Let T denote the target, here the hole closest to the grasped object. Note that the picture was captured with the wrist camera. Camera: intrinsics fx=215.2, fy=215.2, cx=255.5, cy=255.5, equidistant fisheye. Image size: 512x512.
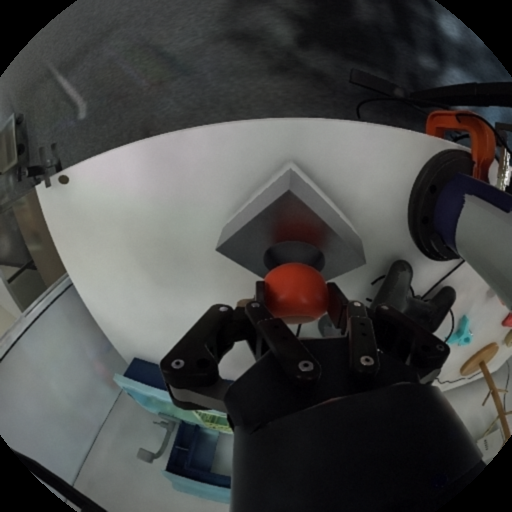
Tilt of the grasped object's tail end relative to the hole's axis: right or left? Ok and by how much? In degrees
right, 6.2°
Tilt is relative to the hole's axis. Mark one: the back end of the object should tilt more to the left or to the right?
left
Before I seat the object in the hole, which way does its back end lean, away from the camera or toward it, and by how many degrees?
Away from the camera, by 8.7 degrees.
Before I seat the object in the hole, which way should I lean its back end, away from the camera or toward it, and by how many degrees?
Toward the camera, by 8.7 degrees.
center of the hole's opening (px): (294, 262)
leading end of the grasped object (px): (292, 270)
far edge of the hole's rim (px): (292, 279)
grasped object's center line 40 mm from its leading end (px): (294, 315)
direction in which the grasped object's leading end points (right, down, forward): [0.03, -0.86, 0.50]
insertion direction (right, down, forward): [0.16, -0.78, 0.61]
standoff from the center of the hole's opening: 9 mm
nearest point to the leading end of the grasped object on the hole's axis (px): (293, 270)
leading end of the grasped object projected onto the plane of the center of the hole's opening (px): (293, 262)
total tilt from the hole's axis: 10.6°
